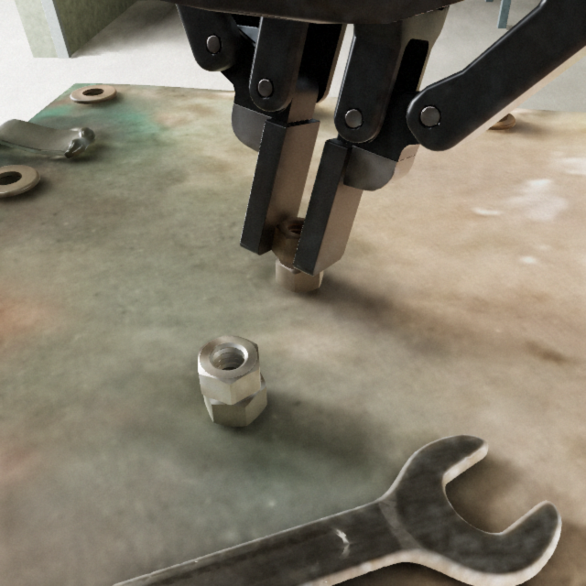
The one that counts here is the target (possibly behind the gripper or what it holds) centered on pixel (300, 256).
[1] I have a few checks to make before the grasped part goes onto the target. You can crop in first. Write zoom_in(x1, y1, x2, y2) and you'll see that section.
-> zoom_in(220, 210, 340, 330)
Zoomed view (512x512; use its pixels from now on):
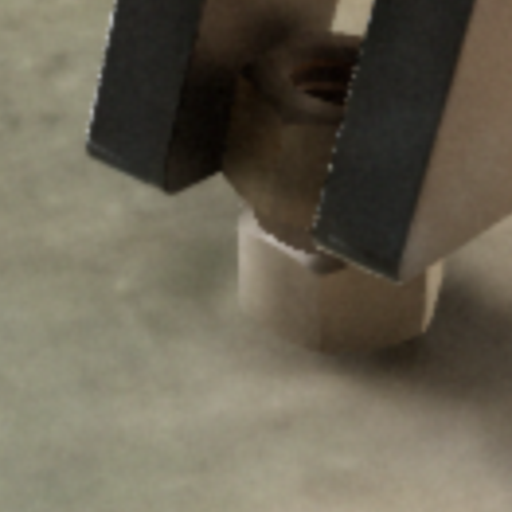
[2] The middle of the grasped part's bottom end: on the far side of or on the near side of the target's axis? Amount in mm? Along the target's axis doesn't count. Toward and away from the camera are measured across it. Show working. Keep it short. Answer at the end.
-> Leading end at (324, 184), target at (344, 200)
Gap along the axis ≈ 3.7 mm
Pushed straight on, it lands at (323, 225)
Its miss has a component of 24.7 px to the near side
Scale that way ≈ 8.24 px/mm
Offset = 24.7 / 8.24 = 3.0 mm
So: near side, 3.0 mm
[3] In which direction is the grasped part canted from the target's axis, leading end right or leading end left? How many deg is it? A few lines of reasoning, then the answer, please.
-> Leading end at (324, 184)
10 mm back along its center line: (349, 60)
If it were straight, that would be at (326, 67)
The difference has a component of 22.8 px right
At about 14.43 px/mm, that's 22.8 / 14.43 = 1.6 mm
Its back end leans asin(1.6 / 10) = 9° that way, so its leading end points left
So: left, 9°
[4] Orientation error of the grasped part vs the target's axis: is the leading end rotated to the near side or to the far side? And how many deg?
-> near side, 7°
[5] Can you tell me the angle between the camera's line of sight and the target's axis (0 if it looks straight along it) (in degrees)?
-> 53°
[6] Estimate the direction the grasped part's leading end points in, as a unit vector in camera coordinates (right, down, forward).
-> [-0.17, 0.82, 0.54]
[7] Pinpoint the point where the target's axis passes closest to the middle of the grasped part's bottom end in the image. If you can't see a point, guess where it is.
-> (345, 160)
